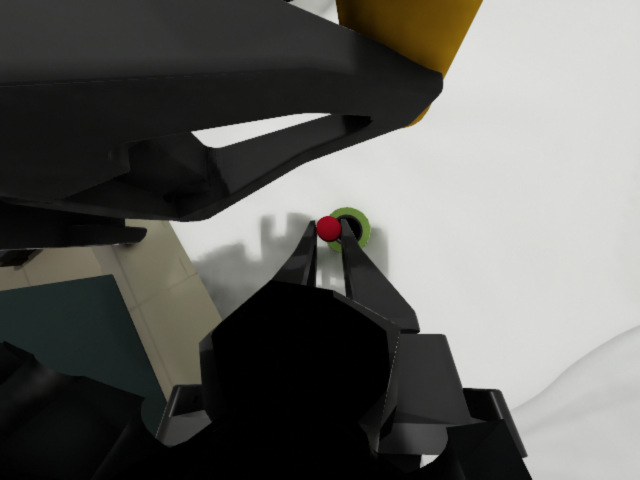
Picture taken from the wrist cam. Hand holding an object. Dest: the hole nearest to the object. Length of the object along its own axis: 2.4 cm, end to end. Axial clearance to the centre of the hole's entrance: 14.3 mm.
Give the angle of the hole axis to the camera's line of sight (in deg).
5°

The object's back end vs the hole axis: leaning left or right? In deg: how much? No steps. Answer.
Right, 14°

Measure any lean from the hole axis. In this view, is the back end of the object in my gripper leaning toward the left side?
No

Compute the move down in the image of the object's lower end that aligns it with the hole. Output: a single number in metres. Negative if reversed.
0.0003

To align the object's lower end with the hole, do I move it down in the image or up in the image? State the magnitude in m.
Down, 0.0003 m

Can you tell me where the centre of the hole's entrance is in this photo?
(346, 230)

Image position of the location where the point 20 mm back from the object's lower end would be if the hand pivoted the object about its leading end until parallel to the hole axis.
(323, 228)

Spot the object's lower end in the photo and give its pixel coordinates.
(328, 229)

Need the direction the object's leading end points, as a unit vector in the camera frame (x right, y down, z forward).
[-0.02, -0.04, 1.00]

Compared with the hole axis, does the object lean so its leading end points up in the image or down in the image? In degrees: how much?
Up, 1°

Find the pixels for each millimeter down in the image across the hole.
1.3
